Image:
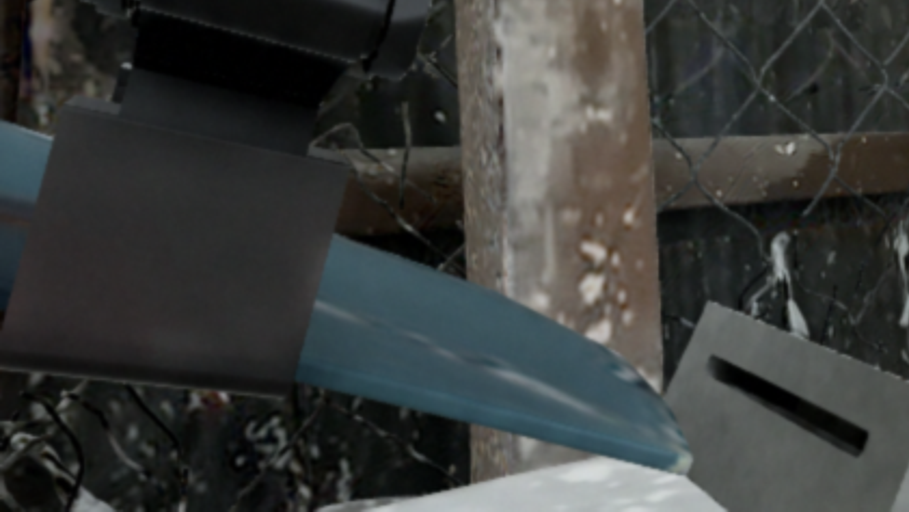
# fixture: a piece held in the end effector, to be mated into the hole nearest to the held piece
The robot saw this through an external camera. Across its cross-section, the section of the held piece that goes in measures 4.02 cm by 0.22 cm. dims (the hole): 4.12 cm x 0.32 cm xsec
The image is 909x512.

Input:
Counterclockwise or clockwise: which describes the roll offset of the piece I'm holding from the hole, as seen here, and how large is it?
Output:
Clockwise, 9.5°.

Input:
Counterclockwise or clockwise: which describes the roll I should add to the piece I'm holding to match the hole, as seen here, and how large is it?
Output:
Counterclockwise, 9.5°.

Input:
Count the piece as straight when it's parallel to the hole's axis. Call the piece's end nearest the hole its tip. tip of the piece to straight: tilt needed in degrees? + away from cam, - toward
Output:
-2.4°

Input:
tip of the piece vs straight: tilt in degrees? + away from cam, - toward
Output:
+2.4°

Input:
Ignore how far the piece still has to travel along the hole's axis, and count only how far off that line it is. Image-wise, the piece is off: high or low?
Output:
Low

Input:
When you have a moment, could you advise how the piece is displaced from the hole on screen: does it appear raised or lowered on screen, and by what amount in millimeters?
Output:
Lowered, 6 mm

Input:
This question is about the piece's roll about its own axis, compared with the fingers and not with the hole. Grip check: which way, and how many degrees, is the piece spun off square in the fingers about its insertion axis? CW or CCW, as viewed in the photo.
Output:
CW 5.7°

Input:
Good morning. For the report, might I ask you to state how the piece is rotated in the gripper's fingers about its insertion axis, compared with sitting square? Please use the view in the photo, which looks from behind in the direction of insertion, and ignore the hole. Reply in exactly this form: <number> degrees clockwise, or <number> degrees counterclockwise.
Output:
5.7 degrees clockwise

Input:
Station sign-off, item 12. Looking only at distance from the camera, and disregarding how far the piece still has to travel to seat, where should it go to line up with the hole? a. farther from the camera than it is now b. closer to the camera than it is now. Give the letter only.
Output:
a

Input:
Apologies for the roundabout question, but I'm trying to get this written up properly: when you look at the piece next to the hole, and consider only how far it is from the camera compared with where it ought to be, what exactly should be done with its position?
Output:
Move it farther from the camera

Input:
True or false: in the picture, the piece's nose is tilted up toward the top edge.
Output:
True

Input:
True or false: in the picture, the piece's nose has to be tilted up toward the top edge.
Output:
False
